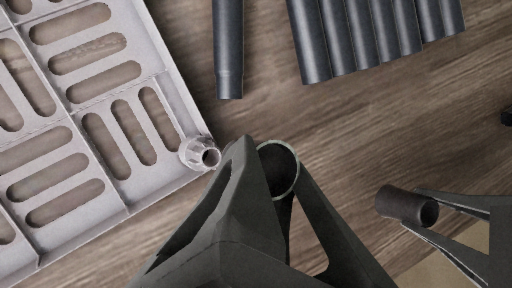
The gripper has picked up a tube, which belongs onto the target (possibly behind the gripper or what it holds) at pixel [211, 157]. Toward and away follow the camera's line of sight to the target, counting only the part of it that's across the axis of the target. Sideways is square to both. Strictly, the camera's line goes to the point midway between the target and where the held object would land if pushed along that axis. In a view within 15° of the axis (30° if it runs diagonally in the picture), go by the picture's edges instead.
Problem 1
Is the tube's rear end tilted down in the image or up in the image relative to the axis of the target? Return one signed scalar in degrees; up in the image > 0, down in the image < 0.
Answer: 0.5
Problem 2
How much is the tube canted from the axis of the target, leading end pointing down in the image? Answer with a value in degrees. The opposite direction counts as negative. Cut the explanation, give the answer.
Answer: 0.5
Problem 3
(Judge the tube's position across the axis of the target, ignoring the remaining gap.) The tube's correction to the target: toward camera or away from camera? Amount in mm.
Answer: Toward camera, 5.4 mm.
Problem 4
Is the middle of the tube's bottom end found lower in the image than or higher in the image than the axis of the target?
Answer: Higher
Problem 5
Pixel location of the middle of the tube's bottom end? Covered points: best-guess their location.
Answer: (239, 158)
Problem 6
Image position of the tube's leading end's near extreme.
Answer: (222, 150)
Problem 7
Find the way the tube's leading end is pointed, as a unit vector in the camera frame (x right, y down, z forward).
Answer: [-0.42, -0.10, 0.90]
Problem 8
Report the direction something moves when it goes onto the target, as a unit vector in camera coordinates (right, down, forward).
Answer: [-0.40, -0.10, 0.91]
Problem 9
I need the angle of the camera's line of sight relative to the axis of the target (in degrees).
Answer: 18.2°
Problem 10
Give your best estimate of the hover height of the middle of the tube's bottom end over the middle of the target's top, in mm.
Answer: 30.3 mm
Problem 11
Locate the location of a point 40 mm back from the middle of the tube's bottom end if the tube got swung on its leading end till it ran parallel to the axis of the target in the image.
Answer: (272, 170)
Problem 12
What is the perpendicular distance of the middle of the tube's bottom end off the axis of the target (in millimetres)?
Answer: 8.1 mm
